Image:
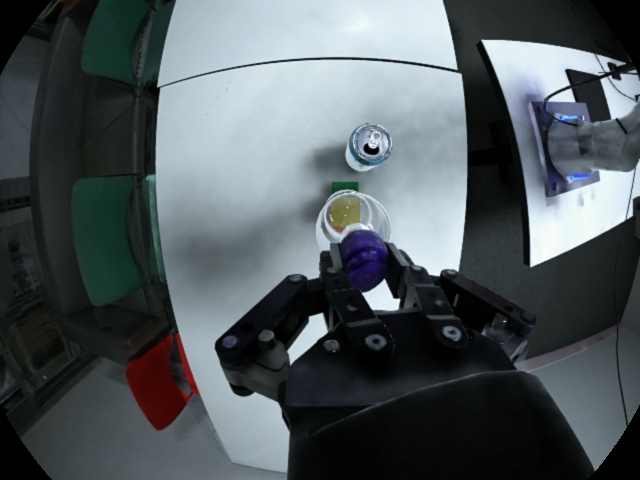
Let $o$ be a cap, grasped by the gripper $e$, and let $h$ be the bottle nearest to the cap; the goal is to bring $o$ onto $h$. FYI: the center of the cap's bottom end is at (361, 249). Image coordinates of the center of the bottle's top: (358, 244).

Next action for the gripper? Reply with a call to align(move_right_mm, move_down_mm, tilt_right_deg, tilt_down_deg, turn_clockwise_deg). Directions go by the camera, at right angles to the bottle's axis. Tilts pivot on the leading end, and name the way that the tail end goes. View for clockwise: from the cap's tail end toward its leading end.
align(-1.0, 0.1, -4, -20, 0)
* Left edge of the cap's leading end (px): (337, 250)
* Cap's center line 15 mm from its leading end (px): (365, 263)
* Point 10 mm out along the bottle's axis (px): (359, 248)
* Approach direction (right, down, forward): [0.07, -0.22, 0.97]
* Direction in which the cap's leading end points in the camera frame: [-0.01, -0.55, 0.84]
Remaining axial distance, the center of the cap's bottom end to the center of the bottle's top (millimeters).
Can't tell exactly from nearly end-on: about 7 to 26 mm. A side view would help.
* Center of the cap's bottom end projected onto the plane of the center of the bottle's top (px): (359, 244)
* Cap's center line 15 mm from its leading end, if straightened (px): (363, 256)
